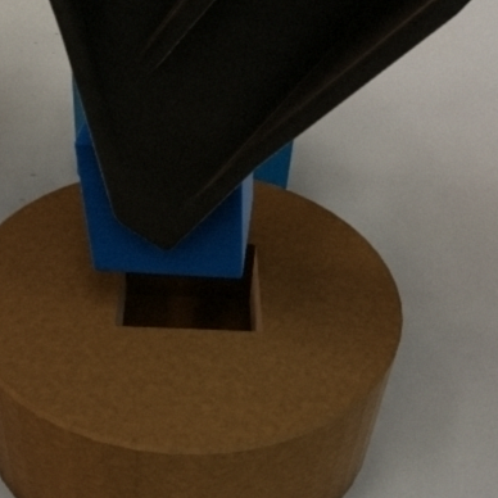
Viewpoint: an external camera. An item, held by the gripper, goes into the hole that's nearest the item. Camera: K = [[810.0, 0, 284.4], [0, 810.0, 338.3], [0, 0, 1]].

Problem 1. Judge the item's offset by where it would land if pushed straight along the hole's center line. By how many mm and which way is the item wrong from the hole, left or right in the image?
3.1 mm left
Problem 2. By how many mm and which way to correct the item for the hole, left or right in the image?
3.1 mm right
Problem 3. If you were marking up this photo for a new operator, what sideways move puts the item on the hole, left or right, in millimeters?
Right, 3.1 mm
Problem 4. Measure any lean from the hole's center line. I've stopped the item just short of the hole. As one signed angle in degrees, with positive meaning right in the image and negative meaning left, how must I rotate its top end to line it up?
4.8°
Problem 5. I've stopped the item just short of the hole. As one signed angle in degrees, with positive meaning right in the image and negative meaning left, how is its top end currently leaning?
-4.8°
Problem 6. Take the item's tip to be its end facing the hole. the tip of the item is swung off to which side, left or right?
right
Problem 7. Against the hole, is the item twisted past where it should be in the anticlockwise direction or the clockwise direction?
clockwise
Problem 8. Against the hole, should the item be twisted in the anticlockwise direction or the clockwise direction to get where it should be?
anticlockwise
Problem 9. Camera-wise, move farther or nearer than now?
Nearer
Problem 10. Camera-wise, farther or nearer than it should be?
Farther
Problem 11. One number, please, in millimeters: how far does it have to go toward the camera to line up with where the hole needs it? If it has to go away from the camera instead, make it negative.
+0.7 mm
